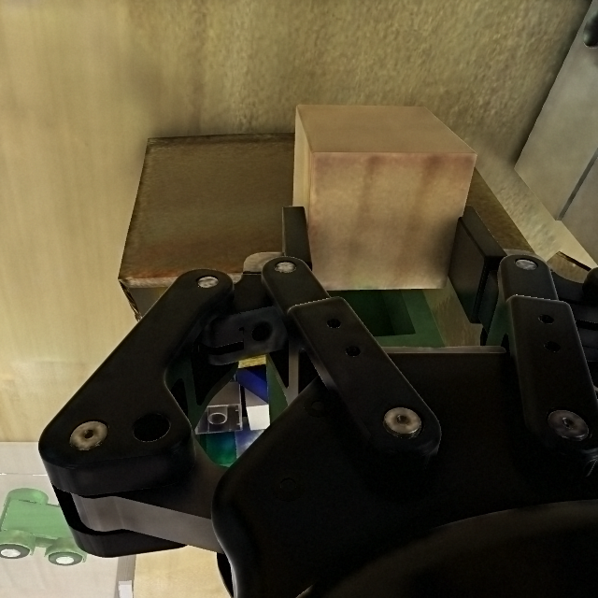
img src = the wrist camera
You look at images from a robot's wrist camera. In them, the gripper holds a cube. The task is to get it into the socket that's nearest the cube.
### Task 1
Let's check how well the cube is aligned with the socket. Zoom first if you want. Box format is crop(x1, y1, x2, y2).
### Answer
crop(228, 90, 598, 460)
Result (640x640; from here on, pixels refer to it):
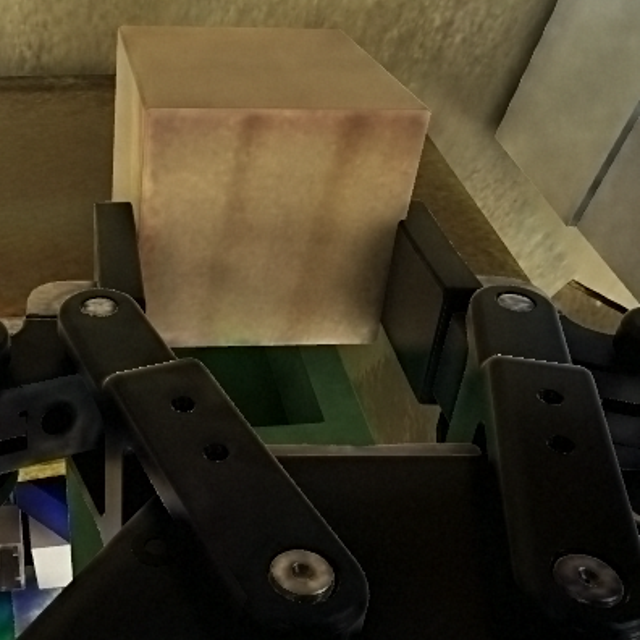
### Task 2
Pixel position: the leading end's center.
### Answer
[231, 280]
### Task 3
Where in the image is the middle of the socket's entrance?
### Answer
[200, 351]
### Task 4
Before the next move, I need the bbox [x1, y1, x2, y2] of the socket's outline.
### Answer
[94, 280, 325, 436]
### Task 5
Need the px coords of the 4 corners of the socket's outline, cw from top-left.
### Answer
[94, 290], [274, 280], [325, 422], [111, 436]
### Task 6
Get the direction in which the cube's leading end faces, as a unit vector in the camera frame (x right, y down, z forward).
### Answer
[-0.04, 0.83, 0.56]
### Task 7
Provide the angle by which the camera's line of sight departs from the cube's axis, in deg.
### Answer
61°
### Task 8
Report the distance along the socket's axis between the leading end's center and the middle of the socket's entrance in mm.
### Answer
31 mm
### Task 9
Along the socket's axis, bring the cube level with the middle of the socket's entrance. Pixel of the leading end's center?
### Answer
[219, 383]
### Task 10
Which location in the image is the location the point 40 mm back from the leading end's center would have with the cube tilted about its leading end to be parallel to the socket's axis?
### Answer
[250, 107]
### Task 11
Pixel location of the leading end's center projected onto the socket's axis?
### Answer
[209, 249]
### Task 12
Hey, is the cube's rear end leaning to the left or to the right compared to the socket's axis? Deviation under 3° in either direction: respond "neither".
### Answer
neither
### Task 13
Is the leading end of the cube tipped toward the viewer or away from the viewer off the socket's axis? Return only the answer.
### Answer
Toward
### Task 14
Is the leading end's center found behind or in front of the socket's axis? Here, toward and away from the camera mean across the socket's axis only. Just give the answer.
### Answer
In front
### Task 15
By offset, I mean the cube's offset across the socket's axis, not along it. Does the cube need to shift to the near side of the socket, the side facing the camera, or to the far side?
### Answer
far
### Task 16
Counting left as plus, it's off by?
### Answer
-5 mm
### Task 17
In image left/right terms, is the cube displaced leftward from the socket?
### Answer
No
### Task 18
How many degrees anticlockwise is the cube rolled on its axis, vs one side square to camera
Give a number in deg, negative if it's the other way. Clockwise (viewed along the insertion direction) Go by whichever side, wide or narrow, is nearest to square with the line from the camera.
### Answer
14
